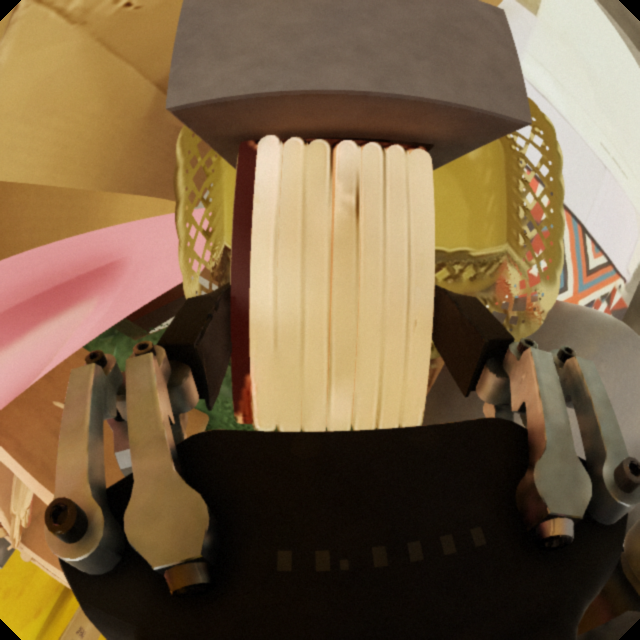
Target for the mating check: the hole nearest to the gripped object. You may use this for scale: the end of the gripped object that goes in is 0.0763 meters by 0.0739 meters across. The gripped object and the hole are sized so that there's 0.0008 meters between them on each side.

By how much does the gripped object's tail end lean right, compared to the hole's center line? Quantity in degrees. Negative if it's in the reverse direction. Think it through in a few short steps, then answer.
Leading end at (329, 170)
50 mm back along its center line: (328, 272)
If it were straight, that would be at (331, 272)
The difference has a component of 2.4 px left
At about 2.11 px/mm, that's 2.4 / 2.11 = 1.1 mm
Its tail end leans asin(1.1 / 50) = 1° that way, so its leading end points right
Answer: -1
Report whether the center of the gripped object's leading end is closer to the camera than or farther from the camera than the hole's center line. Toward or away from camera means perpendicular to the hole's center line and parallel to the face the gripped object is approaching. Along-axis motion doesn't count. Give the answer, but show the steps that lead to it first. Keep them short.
Leading end at (329, 170), hole at (336, 161)
Gap along the axis ≈ 7.0 mm
Pushed straight in, it lands at (328, 157)
Its miss has a component of 3.9 px closer to the camera
Scale that way ≈ 0.51 px/mm
Offset = 3.9 / 0.51 = 7.6 mm
Answer: closer
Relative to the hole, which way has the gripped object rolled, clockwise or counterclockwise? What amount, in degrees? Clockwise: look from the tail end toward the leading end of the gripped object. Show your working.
Across its leading end, its midline runs from (250, 171) to (405, 176)
Matched to the hole, that would run from (251, 172) to (405, 176)
So it's rolled about 1° clockwise
Answer: 1° clockwise
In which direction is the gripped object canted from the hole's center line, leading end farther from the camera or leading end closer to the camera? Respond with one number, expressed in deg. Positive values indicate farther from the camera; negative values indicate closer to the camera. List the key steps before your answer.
If it were straight, the gripped object would be seen about 77° from end-on
It's seen about 68° from end-on
Its tail end leans 77 - 68 = 9° closer to the camera, so its leading end points farther from the camera
Answer: +9
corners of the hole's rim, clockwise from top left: (243, 142), (437, 145), (391, 177), (269, 178)
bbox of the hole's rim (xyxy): [243, 142, 437, 178]
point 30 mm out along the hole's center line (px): (337, 218)
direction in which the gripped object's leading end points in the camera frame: [0.01, -0.99, -0.11]
